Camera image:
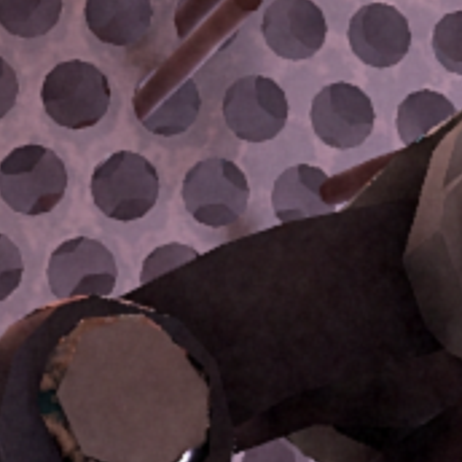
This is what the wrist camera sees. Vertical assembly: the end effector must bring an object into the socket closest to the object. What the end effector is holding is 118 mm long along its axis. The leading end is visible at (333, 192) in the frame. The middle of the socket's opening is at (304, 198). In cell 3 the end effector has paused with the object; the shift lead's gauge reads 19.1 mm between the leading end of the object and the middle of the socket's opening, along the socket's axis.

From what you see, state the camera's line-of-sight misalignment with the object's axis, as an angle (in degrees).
21°
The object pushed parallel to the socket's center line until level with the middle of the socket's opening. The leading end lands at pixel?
(283, 211)
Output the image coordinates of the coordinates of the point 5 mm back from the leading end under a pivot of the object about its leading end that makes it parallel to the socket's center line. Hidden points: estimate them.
(347, 186)
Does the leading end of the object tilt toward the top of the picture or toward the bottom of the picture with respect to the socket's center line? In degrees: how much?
0°
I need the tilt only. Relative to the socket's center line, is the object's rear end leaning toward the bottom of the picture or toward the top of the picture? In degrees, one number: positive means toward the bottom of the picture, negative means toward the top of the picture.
0
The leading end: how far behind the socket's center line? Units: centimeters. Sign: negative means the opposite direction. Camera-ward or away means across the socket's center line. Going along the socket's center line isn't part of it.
-0.3
